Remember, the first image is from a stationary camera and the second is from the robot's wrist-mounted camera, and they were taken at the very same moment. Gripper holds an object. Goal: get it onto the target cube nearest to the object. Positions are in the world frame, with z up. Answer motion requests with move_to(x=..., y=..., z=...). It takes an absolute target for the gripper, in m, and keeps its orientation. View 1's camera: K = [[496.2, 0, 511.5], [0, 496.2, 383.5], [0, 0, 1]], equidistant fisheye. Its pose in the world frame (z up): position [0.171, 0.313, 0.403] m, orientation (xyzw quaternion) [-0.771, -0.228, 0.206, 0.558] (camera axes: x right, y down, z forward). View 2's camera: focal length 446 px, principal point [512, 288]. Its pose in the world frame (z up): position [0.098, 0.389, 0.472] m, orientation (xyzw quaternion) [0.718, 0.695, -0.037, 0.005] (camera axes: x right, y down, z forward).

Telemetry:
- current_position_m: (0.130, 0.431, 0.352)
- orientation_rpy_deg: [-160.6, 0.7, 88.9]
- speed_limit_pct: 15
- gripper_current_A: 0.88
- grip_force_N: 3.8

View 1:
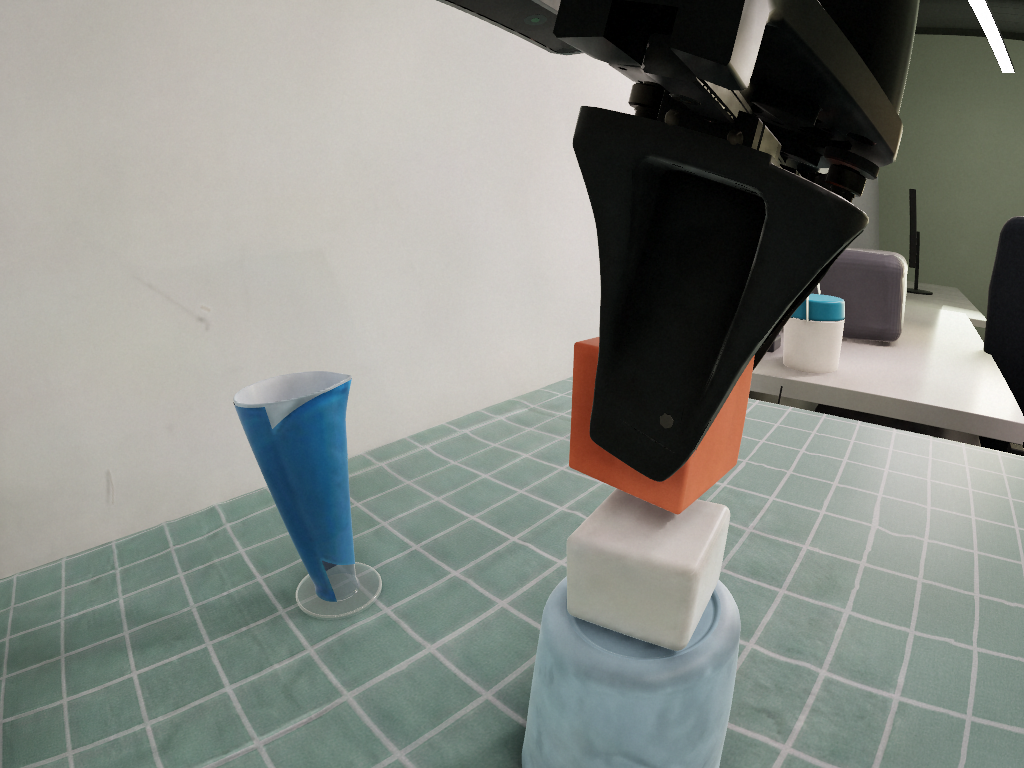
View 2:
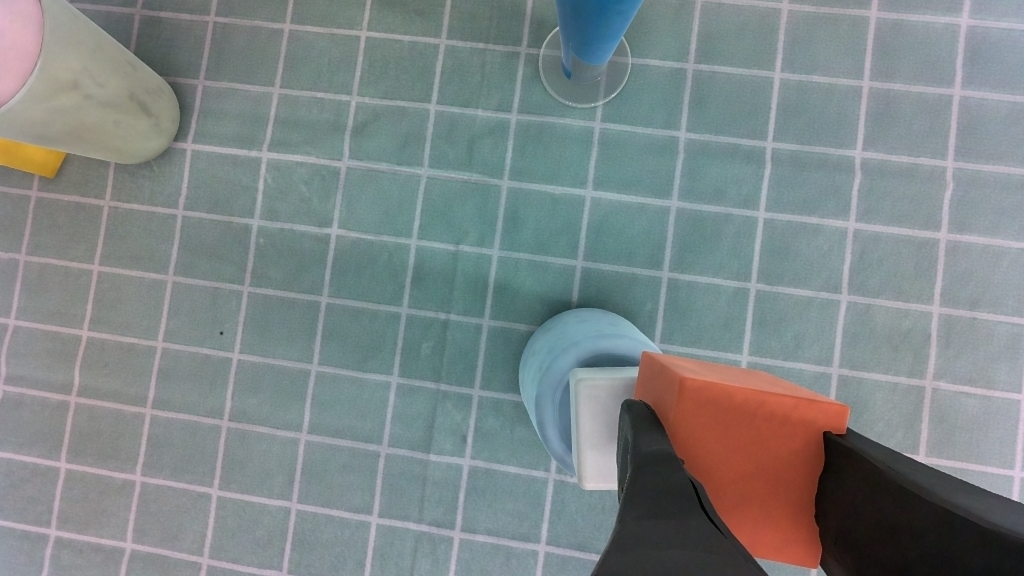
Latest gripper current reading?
0.88 A
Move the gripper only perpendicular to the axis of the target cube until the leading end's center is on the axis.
move_to(x=0.136, y=0.415, z=0.352)
